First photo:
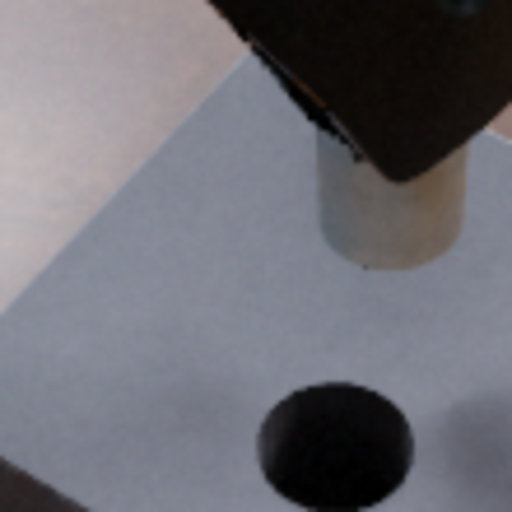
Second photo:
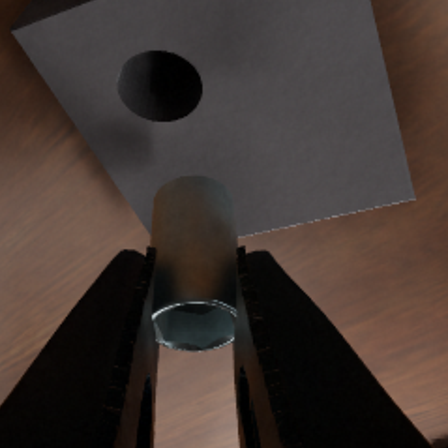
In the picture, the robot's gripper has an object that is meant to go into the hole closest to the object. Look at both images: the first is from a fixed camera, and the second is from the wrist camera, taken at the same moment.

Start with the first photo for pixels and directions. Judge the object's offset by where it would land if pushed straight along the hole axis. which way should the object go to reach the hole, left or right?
left
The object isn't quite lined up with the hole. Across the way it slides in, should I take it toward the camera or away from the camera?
toward
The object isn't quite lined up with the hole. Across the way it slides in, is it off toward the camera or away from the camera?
away
